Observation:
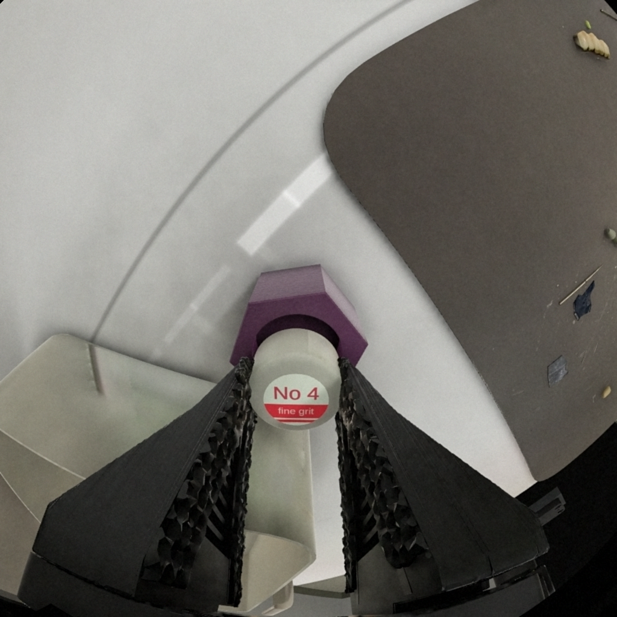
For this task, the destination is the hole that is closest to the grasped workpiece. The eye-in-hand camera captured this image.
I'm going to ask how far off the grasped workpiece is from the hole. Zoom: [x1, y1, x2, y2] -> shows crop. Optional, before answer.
[220, 260, 400, 440]
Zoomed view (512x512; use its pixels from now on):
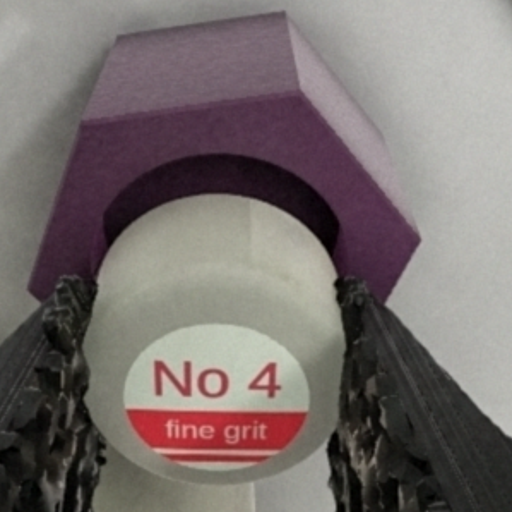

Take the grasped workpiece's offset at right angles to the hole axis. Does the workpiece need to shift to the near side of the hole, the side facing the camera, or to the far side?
near

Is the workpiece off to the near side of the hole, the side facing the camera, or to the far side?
far

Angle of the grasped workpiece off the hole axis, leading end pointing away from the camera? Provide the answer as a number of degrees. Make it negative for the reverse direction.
+4

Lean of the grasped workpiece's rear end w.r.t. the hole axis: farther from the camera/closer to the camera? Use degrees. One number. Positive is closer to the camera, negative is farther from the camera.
+4

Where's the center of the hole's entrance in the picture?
[219, 270]

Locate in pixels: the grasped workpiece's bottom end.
[217, 305]

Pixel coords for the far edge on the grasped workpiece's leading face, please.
[215, 401]

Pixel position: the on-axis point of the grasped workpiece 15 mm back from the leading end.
[215, 375]

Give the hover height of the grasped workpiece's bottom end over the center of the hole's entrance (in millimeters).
2.6 mm

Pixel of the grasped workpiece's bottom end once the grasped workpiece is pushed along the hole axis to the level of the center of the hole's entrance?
[218, 293]
